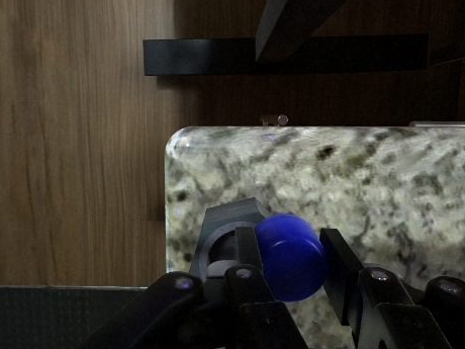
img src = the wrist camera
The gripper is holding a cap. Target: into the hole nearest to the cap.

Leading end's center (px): (282, 246)
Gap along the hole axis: 4 mm
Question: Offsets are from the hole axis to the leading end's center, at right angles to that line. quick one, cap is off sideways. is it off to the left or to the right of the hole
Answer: to the right
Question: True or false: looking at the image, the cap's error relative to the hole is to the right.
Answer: True
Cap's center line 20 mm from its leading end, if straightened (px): (289, 263)
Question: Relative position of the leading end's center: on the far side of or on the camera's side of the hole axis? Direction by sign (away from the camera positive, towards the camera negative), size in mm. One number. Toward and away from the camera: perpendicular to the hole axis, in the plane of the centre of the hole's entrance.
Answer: -5
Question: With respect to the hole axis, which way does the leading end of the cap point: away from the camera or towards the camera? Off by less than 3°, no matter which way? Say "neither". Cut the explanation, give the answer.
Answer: Towards
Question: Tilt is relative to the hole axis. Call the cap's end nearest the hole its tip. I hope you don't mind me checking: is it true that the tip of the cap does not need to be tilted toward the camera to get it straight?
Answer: Yes
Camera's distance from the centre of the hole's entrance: 18.2 cm
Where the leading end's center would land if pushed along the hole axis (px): (281, 243)
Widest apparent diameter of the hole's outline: 72 px
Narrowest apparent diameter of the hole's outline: 68 px
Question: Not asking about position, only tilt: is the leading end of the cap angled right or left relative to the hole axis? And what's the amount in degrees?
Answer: 0°
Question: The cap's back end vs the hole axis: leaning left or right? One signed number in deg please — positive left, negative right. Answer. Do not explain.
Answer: 0
